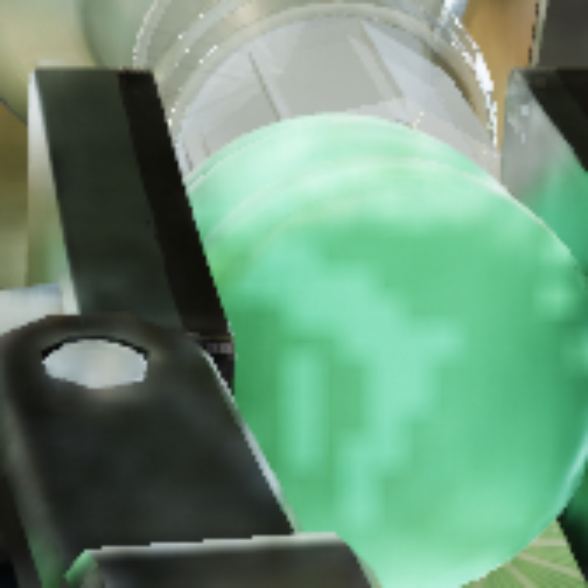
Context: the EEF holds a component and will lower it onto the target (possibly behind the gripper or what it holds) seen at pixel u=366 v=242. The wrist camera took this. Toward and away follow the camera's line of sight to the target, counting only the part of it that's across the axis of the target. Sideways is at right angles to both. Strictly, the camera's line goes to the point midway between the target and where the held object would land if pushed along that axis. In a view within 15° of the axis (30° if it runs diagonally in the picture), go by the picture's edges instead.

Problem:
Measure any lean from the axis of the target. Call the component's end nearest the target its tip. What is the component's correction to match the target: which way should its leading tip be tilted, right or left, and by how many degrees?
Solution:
Right, 5 degrees

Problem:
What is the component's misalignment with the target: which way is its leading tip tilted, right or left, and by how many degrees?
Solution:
Left, 5 degrees

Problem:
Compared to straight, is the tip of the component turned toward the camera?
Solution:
No

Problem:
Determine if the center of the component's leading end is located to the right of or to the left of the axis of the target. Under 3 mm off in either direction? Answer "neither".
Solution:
left

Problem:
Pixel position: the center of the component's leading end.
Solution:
(326, 311)

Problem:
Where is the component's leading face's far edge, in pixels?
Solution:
(410, 483)

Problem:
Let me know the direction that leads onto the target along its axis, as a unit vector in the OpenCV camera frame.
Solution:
[-0.04, -0.42, 0.91]

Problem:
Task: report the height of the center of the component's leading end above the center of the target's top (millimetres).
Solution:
10 mm

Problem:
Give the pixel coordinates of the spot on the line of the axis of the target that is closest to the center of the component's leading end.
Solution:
(399, 308)

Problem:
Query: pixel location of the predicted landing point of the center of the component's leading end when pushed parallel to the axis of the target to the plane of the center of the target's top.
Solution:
(297, 245)

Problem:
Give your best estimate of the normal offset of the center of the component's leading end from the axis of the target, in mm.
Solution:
5 mm
